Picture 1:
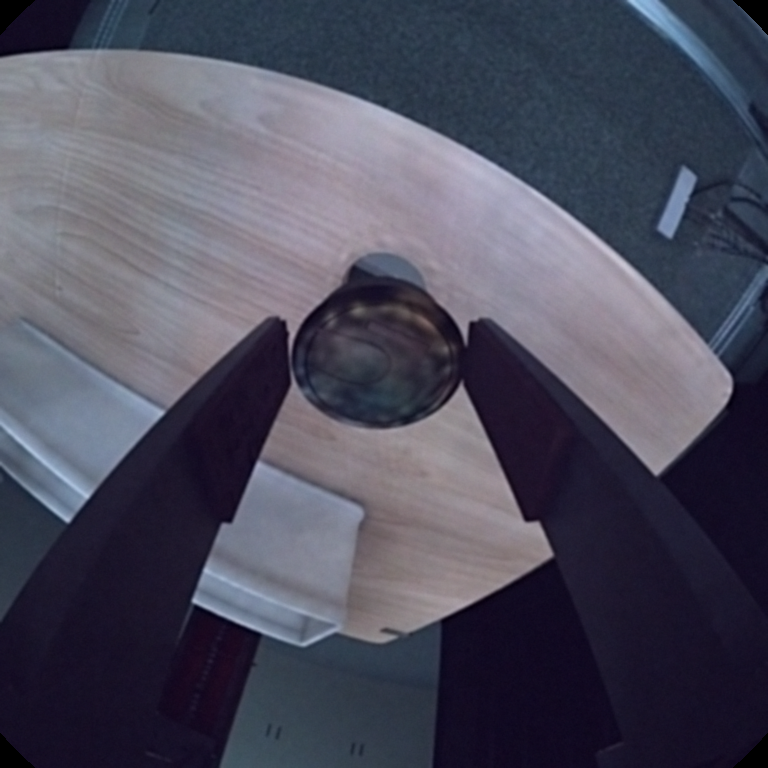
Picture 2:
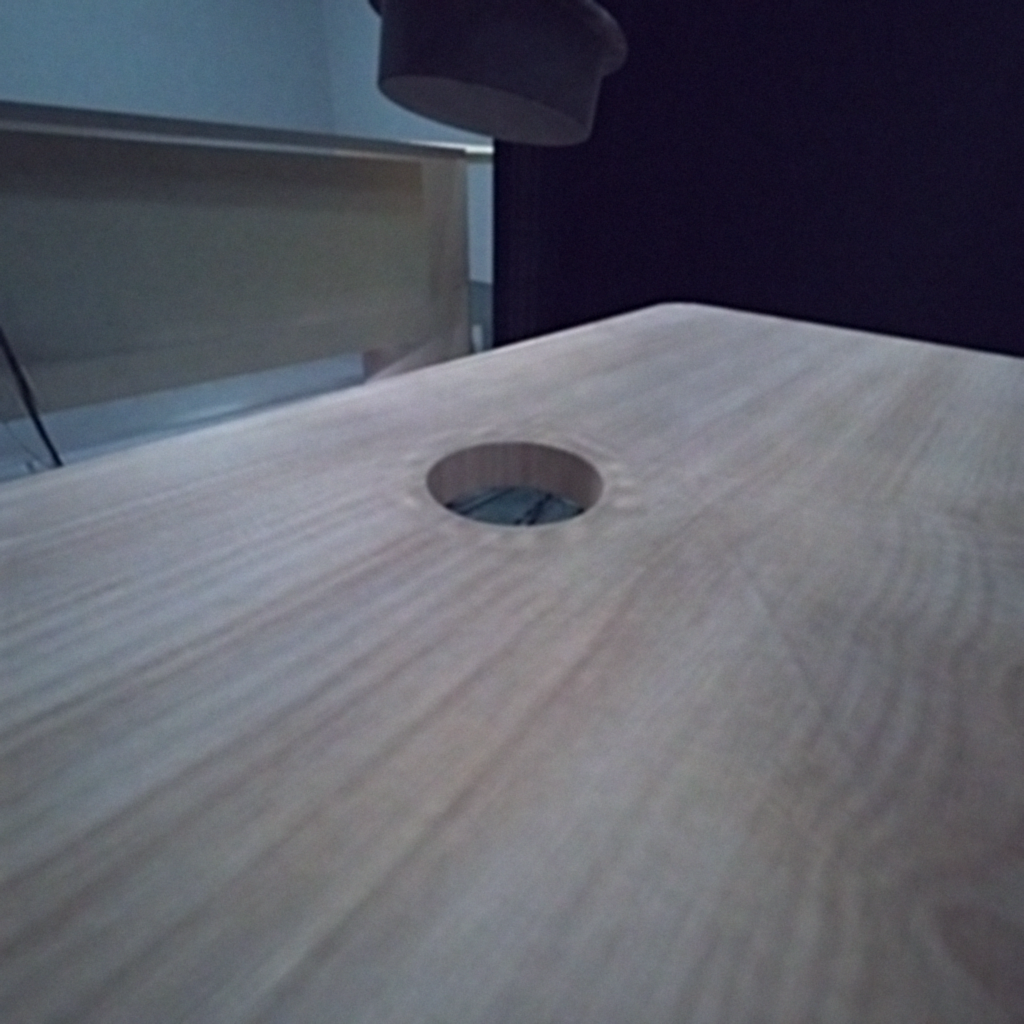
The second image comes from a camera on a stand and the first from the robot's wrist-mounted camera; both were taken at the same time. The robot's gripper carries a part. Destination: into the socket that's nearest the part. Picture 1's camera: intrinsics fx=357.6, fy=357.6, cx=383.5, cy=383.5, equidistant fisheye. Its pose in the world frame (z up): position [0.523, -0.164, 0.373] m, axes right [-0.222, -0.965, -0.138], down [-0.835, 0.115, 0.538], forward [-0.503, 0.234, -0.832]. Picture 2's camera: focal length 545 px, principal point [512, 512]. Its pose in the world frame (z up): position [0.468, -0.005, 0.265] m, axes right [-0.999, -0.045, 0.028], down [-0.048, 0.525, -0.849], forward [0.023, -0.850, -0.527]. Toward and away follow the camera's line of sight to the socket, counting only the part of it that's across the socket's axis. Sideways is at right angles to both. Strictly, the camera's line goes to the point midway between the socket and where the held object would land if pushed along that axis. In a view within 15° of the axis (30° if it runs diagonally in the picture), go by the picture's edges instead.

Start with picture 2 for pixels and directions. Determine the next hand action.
Swing the part's back end 9° left and 7° towards the camera, pivoting on its leading end. Move the part 8.2 mm right and 12.3 mm towards the camera. Then slide it straight in.
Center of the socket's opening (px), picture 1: [382, 295]
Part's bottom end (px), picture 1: [379, 339]
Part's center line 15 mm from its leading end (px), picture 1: [380, 369]
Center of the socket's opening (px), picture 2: [515, 476]
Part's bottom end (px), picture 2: [485, 115]
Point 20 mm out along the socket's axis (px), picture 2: [518, 401]
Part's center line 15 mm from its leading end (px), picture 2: [498, 21]
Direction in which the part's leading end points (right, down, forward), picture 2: [-0.18, 0.89, 0.41]
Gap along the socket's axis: 75.0 mm
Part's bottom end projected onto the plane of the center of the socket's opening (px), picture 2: [484, 454]
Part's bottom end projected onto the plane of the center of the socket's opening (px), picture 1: [402, 275]
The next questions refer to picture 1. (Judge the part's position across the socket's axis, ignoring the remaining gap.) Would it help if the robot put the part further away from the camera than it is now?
Yes
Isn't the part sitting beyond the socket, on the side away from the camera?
No
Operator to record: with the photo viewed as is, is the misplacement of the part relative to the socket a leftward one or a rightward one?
Rightward
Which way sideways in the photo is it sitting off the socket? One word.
right
